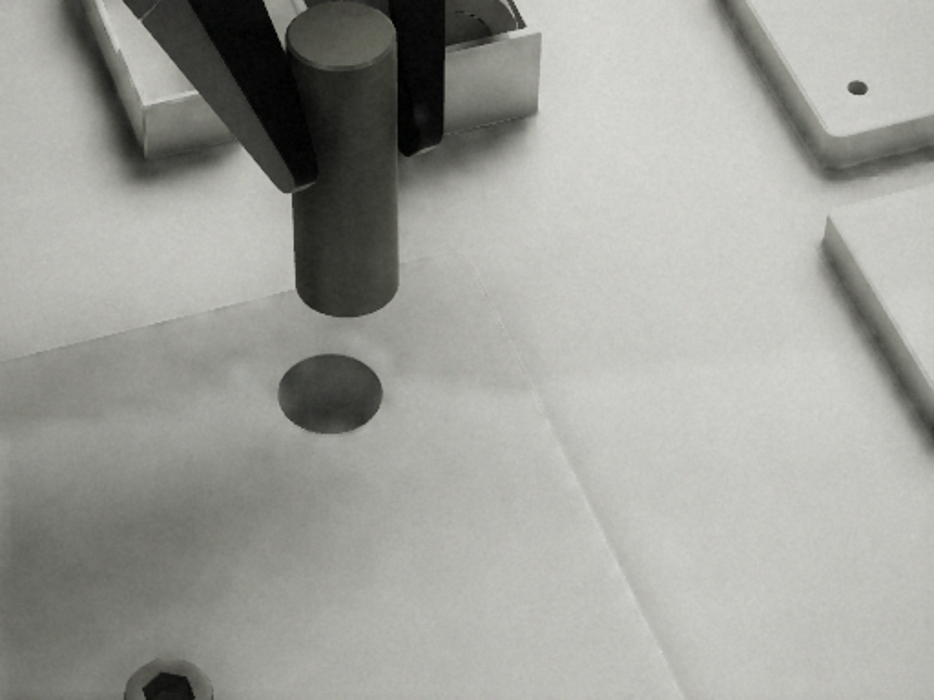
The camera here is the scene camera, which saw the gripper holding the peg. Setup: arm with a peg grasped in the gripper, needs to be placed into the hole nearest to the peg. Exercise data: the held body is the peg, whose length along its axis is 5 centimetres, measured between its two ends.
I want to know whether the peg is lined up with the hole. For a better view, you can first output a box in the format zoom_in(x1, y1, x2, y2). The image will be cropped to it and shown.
zoom_in(30, 0, 610, 580)
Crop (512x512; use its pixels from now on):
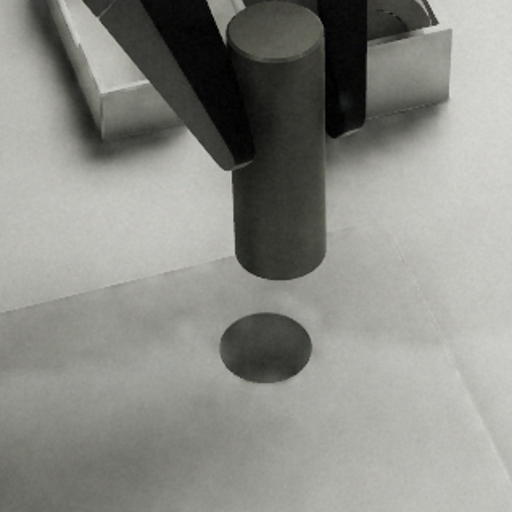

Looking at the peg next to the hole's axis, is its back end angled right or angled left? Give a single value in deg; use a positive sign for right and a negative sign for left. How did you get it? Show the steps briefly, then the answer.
Leading end at (280, 251)
30 mm back along its center line: (277, 120)
If it were straight, that would be at (279, 130)
The difference has a component of 2.4 px left
At about 5.94 px/mm, that's 2.4 / 5.94 = 0.4 mm
Its back end leans asin(0.4 / 30) = 1° that way, so its leading end points right
Answer: -1

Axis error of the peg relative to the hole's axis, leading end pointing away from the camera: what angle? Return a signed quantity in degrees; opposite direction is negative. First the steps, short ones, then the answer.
Leading end at (280, 251)
30 mm back along its center line: (277, 120)
If it were straight, that would be at (279, 130)
The difference has a component of 10.2 px away from the camera
At about 4.2 px/mm, that's 10.2 / 4.2 = 2.4 mm
Its back end leans asin(2.4 / 30) = 5° that way, so its leading end points toward the camera
Answer: -5

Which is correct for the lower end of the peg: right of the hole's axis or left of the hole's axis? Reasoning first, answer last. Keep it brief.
Leading end at (280, 251), hole at (265, 347)
Gap along the axis ≈ 26.1 mm
Pushed straight in, it lands at (281, 347)
Its miss has a component of 15.9 px right
Scale that way ≈ 5.47 px/mm
Offset = 15.9 / 5.47 = 2.9 mm
Answer: Right

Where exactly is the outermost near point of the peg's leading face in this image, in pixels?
(281, 282)

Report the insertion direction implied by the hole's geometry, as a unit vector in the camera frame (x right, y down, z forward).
[-0.02, 0.66, 0.75]

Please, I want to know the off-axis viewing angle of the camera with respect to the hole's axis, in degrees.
41°
